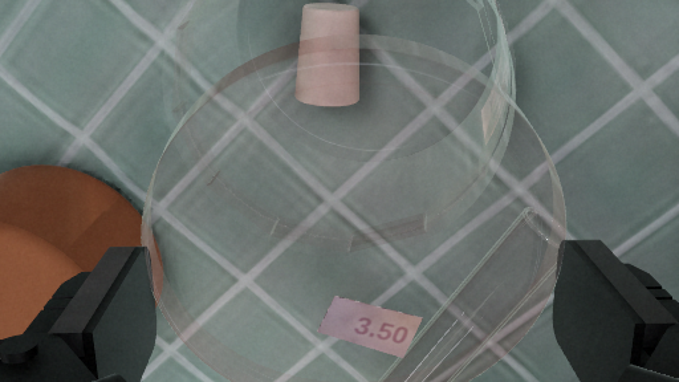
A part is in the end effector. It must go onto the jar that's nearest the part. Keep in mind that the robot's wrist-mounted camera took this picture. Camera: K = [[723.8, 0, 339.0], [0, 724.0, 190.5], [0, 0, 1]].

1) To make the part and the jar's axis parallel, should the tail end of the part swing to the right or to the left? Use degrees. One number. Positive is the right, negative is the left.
-9

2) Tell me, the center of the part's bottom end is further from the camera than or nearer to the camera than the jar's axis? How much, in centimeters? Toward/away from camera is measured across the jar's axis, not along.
1.76 cm further

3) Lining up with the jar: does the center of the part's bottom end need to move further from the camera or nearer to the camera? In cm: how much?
1.76 cm nearer

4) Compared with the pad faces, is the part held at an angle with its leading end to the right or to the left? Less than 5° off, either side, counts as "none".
none
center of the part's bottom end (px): (353, 230)
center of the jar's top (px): (333, 104)
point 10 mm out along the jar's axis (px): (326, 119)
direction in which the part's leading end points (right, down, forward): [-0.02, -0.47, 0.88]
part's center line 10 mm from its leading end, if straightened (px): (347, 254)
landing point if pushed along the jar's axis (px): (363, 189)
